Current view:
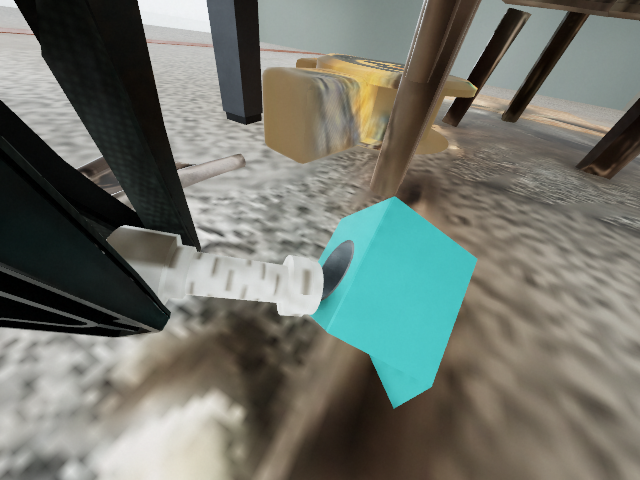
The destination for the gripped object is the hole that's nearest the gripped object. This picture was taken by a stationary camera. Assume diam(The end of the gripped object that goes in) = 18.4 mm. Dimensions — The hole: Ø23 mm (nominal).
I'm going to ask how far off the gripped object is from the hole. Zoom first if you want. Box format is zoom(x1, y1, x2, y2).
zoom(110, 170, 400, 460)
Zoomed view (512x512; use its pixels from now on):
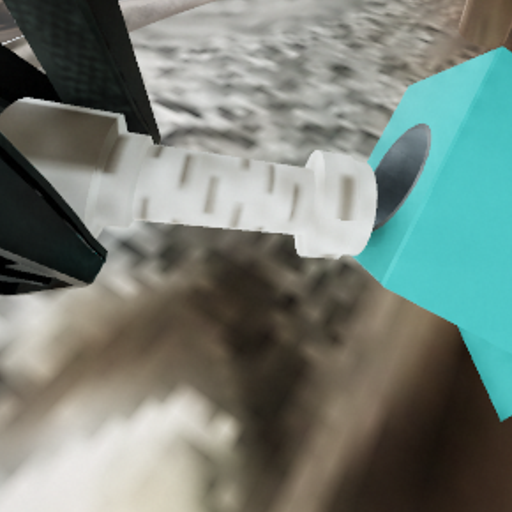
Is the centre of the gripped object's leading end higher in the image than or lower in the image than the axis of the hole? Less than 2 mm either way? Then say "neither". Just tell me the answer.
lower
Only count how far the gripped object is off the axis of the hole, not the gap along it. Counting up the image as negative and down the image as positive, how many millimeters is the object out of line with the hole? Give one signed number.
+9 mm
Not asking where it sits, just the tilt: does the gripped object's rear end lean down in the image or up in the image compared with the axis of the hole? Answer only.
down
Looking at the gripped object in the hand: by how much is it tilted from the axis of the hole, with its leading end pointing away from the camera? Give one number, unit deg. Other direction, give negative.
+7
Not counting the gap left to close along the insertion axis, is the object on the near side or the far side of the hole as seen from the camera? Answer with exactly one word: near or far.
near
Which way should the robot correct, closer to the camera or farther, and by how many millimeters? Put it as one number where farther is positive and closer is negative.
+7 mm
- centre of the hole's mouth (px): (392, 175)
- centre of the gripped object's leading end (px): (359, 207)
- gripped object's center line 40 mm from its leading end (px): (113, 177)
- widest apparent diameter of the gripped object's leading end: 93 px
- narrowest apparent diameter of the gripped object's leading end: 34 px
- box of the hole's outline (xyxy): [362, 128, 427, 226]
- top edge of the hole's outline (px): (419, 128)
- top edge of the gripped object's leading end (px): (369, 163)
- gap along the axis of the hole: 5 mm
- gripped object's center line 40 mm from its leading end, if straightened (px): (157, 92)
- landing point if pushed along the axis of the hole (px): (381, 220)
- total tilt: 21 deg
